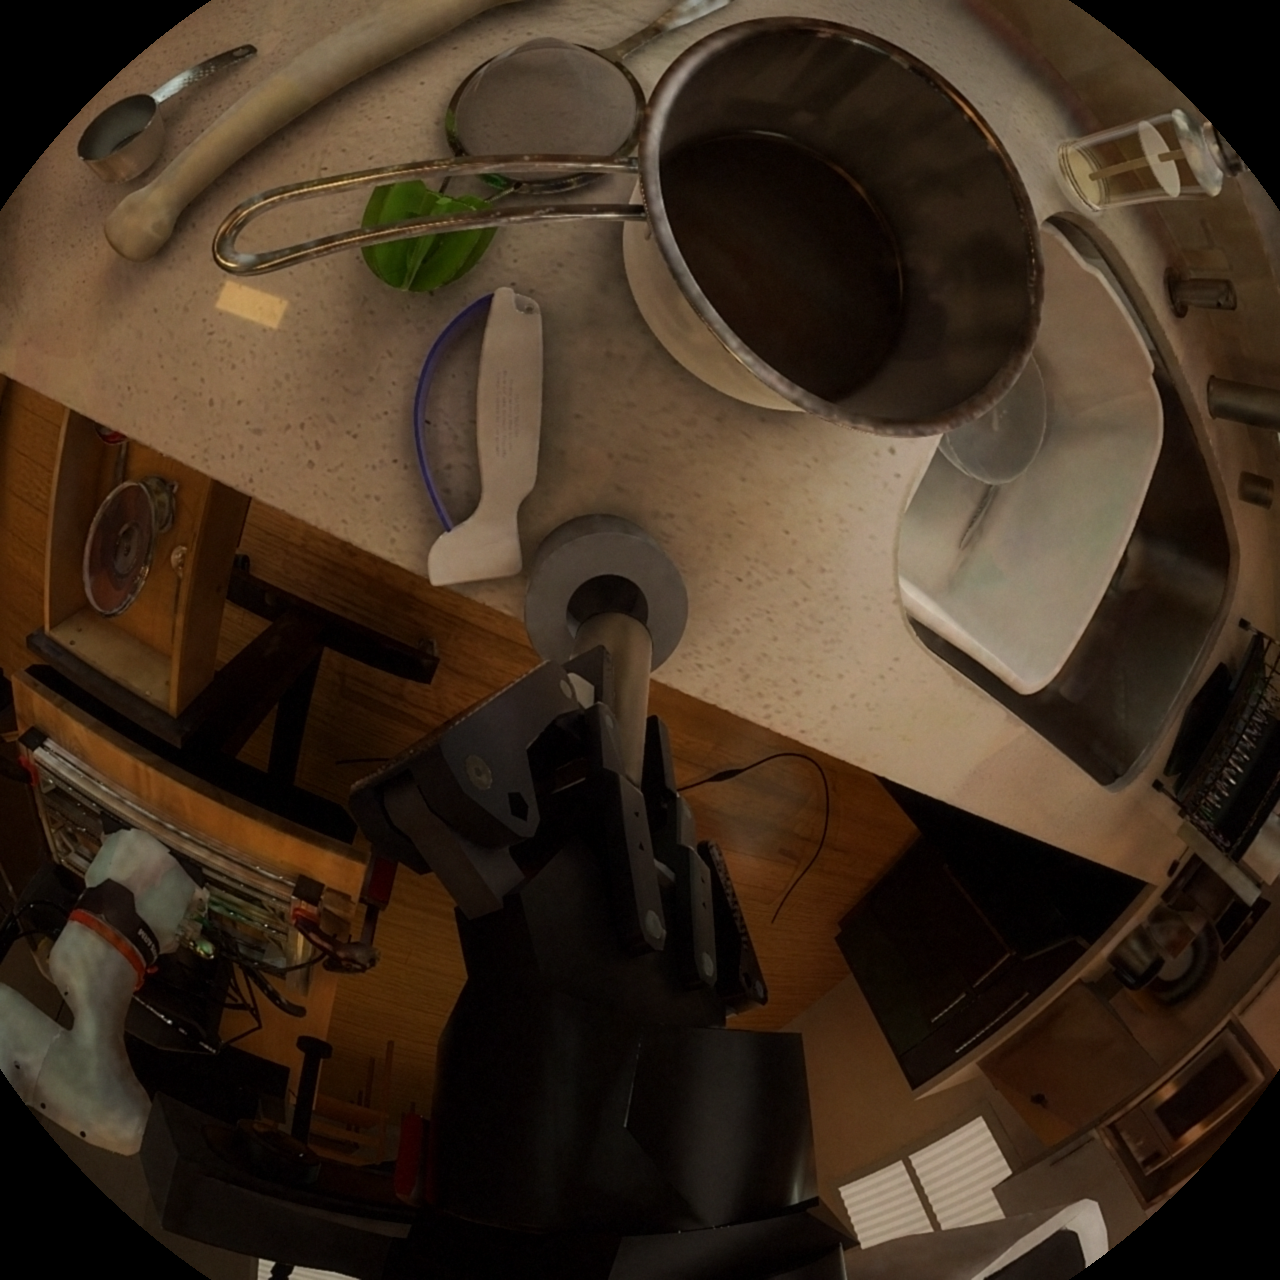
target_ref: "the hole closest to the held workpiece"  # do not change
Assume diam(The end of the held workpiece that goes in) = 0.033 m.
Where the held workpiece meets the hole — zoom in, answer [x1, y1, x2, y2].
[500, 530, 700, 730]
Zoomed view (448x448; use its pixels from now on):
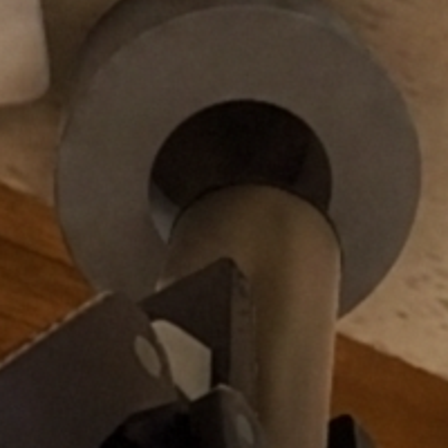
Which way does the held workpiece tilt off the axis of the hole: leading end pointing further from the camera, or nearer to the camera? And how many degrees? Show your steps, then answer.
Leading end at (255, 251)
10 mm back along its center line: (249, 283)
If it were straight, that would be at (262, 273)
The difference has a component of 7.0 px further from the camera
At about 5.0 px/mm, that's 7.0 / 5.0 = 1.4 mm
Its rear end leans asin(1.4 / 10) = 8° that way, so its leading end points nearer to the camera
So: 8° nearer
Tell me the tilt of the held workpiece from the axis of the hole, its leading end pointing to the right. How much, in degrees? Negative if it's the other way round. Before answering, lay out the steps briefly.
Leading end at (255, 251)
10 mm back along its center line: (249, 283)
If it were straight, that would be at (262, 273)
The difference has a component of 14.9 px to the left
At about 5.56 px/mm, that's 14.9 / 5.56 = 2.7 mm
Its rear end leans asin(2.7 / 10) = 16° that way, so its leading end points to the right
So: 16
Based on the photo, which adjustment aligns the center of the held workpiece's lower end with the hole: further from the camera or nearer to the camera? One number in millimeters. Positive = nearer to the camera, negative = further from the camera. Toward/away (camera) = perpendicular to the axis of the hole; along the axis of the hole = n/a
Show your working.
Leading end at (255, 251), hole at (240, 189)
Gap along the axis ≈ 14.9 mm
Pushed straight in, it lands at (246, 221)
Its miss has a component of 32.3 px further from the camera
Scale that way ≈ 4.69 px/mm
Offset = 32.3 / 4.69 = 6.9 mm
So: 6.9
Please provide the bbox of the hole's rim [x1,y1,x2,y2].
[148, 99, 332, 274]
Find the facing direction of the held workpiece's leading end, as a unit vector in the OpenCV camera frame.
[0.07, -0.58, 0.81]
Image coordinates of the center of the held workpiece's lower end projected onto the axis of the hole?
(249, 217)
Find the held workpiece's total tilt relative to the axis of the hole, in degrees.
18
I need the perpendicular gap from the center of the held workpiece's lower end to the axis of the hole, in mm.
6.9
